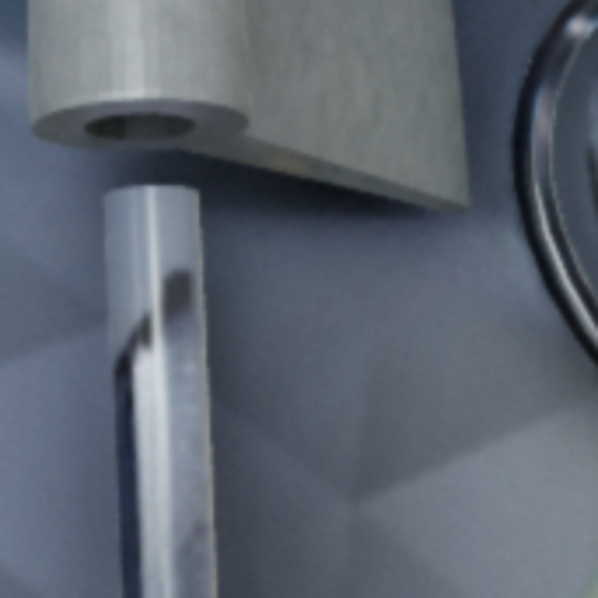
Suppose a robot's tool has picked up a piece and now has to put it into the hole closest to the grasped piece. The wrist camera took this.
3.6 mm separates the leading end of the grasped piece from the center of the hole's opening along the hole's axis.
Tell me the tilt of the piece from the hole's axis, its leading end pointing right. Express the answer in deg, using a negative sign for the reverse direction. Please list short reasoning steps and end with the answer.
Leading end at (150,194)
20 mm back along its center line: (163,460)
If it were straight, that would be at (159,460)
The difference has a component of 4.2 px right
At about 13.45 px/mm, that's 4.2 / 13.45 = 0.3 mm
Its tail end leans asin(0.3 / 20) = 1° that way, so its leading end points left
So: -1

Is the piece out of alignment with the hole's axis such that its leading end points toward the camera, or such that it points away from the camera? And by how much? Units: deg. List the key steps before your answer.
If it were straight, the piece would be seen about 80° from end-on
It's seen about 79° from end-on
Its tail end leans 80 - 79 = 1° toward the camera, so its leading end points away from the camera
So: away, 1°

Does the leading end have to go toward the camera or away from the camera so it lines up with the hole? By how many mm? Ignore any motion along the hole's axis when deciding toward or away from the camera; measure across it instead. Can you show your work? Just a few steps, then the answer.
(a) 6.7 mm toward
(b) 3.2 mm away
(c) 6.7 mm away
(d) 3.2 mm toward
Leading end at (150,194), hole at (140,127)
Gap along the axis ≈ 3.6 mm
Pushed straight in, it lands at (149,148)
Its miss has a component of 20.9 px away from the camera
Scale that way ≈ 3.13 px/mm
Offset = 20.9 / 3.13 = 6.7 mm
So: a

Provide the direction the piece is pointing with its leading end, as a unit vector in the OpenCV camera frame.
[-0.04, -1.00, 0.08]

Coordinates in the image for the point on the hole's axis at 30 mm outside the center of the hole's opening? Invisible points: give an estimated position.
(153,559)
